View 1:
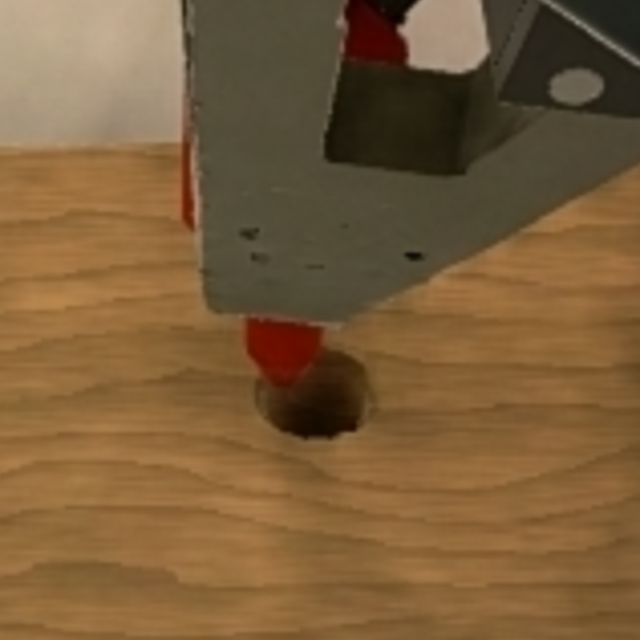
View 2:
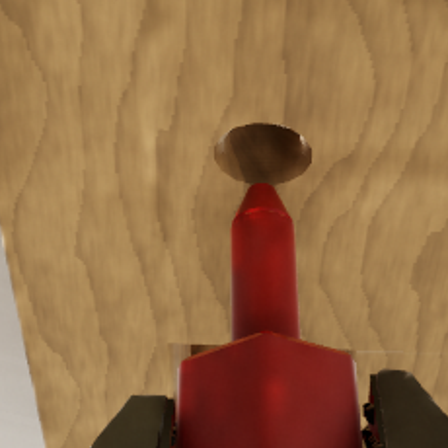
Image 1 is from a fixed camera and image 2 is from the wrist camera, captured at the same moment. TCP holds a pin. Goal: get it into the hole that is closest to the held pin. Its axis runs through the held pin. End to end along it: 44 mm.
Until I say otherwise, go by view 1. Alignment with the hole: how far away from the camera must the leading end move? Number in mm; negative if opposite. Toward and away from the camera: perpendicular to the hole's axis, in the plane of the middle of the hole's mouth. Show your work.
View 1: leading end at [281, 375], hole at [315, 393]
View 2: leading end at [261, 189], hole at [262, 155]
Let g be the gap along the axis, d the offset away from view 1's camera, and s the offset to the right in view 1
s ≈ -3.1 mm
In view 1 it looks 1.4 mm out along the axis: 0.67 g + 0.75 d = 1.4
In view 2 it looks 0.0 mm across the axis (right is positive): -1.0 d + 0.09 s = 0.0
Solving: g = 2.4 mm, d = -0.3 mm
=> 0.3
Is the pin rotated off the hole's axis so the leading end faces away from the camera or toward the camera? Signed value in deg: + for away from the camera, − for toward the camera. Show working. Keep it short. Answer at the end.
If it were straight, the pin would be seen about 42° from end-on
It's seen about 39° from end-on
Its back end leans 42 - 39 = 3° toward the camera, so its leading end points away from the camera
=> 3
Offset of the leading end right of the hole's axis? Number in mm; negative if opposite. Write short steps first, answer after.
Leading end at [281, 375], hole at [315, 393]
Gap along the axis ≈ 2.4 mm
Pushed straight in, it lands at [280, 393]
Its miss has a component of 34.5 px left
Scale that way ≈ 11.26 px/mm
Offset = 34.5 / 11.26 = 3.1 mm
=> -3.1
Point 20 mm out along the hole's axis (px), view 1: [323, 238]
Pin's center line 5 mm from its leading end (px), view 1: [283, 339]
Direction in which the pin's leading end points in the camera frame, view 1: [0.01, 0.65, 0.76]
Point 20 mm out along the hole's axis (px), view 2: [257, 318]
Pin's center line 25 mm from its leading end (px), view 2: [268, 406]
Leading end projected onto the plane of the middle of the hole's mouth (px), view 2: [261, 172]
